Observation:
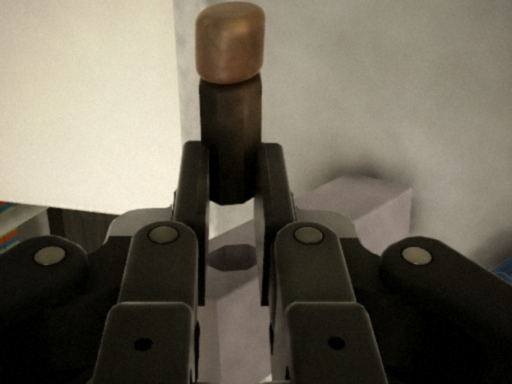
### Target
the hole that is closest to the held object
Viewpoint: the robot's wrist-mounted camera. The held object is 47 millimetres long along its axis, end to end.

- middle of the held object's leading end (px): [232, 193]
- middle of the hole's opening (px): [235, 257]
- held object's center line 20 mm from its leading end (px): [229, 123]
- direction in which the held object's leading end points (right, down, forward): [0.01, 0.84, 0.54]
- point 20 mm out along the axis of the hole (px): [231, 188]
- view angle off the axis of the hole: 62 degrees
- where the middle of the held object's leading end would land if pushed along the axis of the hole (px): [235, 261]

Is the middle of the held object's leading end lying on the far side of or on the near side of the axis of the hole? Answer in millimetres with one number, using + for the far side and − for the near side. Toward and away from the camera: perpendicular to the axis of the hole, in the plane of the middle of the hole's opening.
-2

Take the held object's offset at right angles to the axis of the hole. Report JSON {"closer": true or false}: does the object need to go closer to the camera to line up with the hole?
{"closer": false}

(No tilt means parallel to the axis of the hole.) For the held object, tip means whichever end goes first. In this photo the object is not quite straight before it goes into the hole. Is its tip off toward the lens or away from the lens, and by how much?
Away from the lens, 11°

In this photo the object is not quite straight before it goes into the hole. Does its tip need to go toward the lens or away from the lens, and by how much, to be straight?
Toward the lens, 11°

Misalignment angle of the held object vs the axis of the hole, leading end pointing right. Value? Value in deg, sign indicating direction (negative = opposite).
-1

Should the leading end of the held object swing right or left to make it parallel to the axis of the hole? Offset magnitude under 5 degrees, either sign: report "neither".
neither
